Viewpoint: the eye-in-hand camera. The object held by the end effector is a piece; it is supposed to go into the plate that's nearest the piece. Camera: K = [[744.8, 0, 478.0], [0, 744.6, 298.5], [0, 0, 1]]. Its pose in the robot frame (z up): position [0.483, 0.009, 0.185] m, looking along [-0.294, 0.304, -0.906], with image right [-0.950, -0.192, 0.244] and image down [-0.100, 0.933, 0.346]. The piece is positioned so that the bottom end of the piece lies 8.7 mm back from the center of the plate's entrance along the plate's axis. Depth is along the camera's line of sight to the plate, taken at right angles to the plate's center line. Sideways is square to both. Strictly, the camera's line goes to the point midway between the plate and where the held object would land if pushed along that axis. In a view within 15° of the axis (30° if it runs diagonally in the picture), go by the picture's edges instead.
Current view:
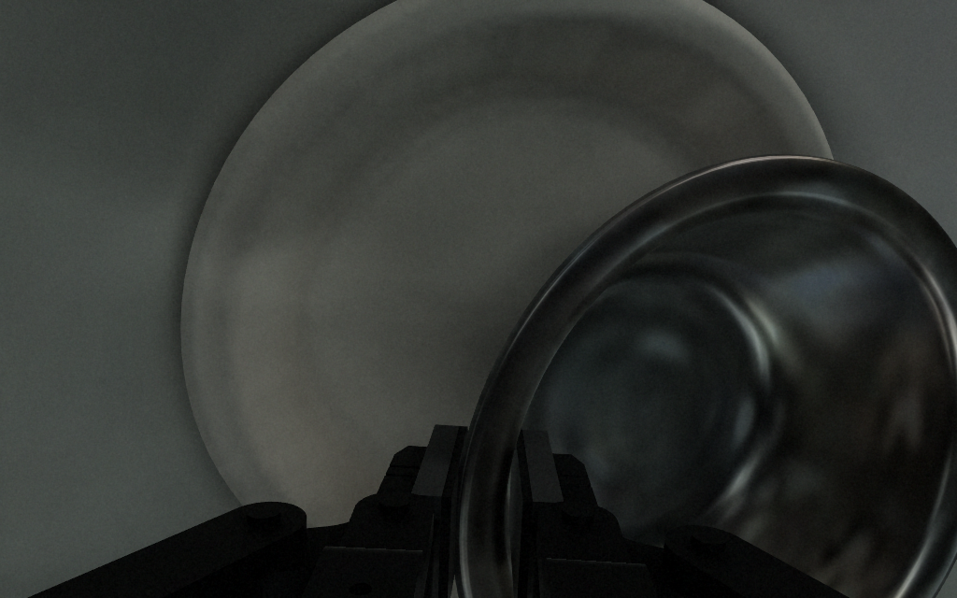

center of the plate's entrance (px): [548, 335]
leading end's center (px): [641, 409]
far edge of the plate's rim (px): [698, 502]
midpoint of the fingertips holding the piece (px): [487, 485]
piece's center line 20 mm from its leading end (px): [685, 436]
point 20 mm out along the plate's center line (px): [576, 368]
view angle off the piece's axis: 37.8 deg
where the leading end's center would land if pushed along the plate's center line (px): [627, 394]
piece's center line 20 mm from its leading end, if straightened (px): [677, 448]
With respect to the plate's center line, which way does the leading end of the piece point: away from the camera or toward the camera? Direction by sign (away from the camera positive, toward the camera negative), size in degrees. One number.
2.8
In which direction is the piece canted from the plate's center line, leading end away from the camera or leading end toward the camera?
away
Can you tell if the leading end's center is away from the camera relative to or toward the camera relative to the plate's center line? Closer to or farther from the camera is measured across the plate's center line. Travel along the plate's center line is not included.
away
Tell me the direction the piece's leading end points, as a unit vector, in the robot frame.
[0.07, 0.17, -0.98]
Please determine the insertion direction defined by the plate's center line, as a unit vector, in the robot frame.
[0.00, 0.00, -1.00]
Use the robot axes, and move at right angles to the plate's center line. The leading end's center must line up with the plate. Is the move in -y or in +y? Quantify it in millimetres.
-y, 15.4 mm
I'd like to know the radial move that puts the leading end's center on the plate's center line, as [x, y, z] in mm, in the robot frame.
[27.6, -15.4, 0.0]
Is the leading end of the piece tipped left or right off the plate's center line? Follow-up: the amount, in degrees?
left, 10.0 deg
